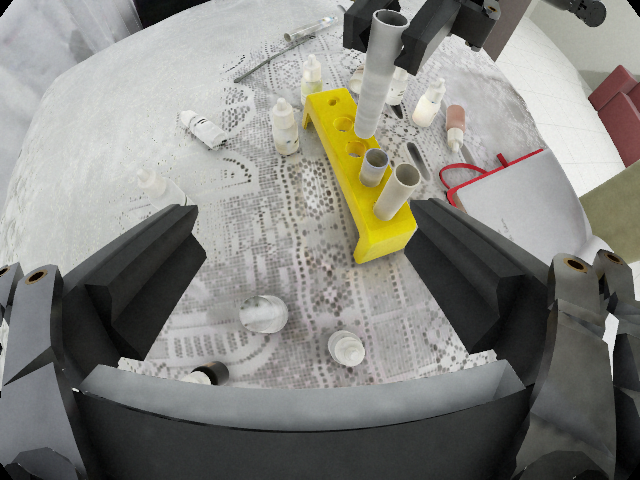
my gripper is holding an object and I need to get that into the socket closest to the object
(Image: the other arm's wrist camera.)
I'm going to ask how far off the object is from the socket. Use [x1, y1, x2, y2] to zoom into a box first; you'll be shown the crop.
[300, 70, 400, 170]
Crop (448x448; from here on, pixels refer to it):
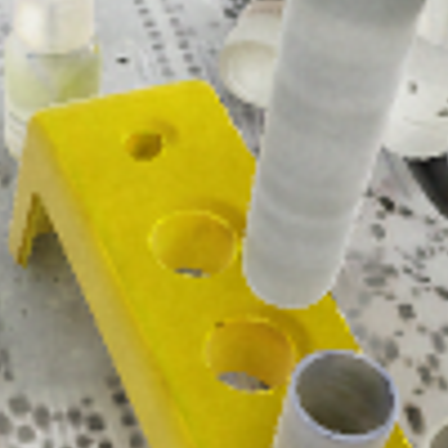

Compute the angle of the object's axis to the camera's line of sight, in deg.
36°

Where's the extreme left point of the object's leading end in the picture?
(246, 271)

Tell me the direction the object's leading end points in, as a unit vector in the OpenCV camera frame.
[0.00, 0.21, 0.98]

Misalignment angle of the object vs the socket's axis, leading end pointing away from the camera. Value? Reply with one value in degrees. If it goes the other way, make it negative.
4

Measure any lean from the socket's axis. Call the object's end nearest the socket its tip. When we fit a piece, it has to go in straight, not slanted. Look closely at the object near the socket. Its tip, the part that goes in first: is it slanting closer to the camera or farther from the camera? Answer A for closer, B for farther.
B

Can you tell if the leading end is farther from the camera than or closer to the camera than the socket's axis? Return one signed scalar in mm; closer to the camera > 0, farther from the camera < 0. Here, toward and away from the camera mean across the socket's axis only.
-1.9

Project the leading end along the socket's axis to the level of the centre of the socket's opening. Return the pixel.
(267, 349)

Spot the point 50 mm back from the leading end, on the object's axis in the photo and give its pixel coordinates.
(338, 69)

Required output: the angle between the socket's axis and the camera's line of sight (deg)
37°

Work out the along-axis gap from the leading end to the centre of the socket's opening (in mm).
19.7 mm

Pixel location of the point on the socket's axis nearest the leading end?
(267, 285)

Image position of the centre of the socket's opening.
(250, 353)

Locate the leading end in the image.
(285, 281)
